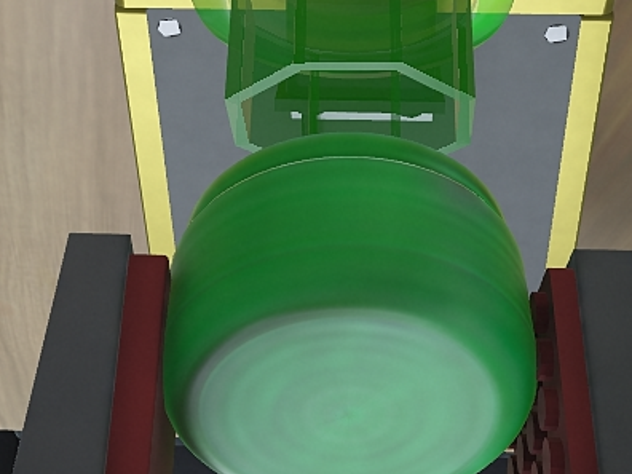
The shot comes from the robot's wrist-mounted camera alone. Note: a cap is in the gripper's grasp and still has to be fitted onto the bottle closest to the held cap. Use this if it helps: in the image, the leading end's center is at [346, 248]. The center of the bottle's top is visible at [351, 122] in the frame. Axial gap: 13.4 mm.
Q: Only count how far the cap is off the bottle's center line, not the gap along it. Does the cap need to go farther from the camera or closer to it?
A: Farther from the camera, by 2 mm.
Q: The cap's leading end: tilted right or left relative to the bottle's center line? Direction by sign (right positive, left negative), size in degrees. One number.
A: -1
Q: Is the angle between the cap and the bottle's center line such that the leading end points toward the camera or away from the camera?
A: away
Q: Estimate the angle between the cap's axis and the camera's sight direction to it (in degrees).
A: 47 degrees
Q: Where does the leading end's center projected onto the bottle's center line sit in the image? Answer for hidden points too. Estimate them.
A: [349, 258]
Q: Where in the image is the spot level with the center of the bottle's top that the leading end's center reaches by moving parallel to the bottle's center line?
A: [348, 111]
